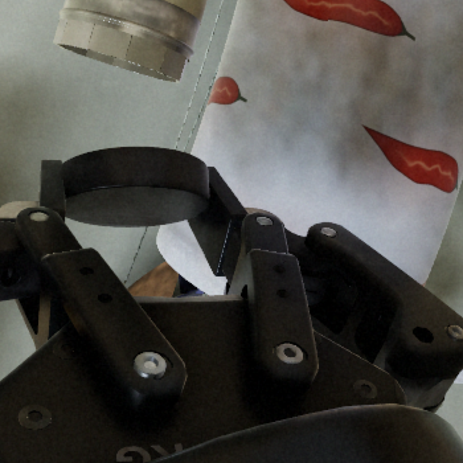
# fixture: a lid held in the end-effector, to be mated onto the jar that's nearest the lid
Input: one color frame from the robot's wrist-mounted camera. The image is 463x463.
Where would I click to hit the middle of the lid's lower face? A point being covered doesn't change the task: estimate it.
(132,175)
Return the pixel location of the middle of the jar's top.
(117,63)
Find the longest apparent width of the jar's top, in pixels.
133 px
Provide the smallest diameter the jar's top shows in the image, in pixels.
9 px
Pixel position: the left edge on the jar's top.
(53,43)
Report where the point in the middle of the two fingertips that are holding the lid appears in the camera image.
(124,185)
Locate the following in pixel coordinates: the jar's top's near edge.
(115,57)
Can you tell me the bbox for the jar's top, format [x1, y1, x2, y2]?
[53, 42, 180, 83]
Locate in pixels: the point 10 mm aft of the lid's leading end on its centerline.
(132,204)
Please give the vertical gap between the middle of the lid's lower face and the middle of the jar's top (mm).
33.6 mm
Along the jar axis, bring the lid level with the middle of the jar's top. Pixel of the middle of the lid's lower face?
(163,77)
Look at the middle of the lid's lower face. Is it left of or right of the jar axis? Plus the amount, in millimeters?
Right, 15.8 mm
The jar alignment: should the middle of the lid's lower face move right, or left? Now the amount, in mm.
Left, 15.8 mm
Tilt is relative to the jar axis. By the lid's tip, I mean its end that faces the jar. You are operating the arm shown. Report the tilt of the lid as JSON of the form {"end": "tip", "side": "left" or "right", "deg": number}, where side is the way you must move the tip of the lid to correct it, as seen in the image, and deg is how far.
{"end": "tip", "side": "right", "deg": 17.4}
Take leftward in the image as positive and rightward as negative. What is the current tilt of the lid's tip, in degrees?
17.4°
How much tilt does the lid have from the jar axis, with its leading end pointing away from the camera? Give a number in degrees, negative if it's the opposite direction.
29.1
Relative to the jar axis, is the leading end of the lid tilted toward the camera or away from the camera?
Away
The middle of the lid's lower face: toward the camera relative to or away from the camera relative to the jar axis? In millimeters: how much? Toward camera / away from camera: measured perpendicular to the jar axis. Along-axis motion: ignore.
Unclear from this view: probably between 19.0 mm toward and 3.0 mm away. I'd look again from closer, or from another side.
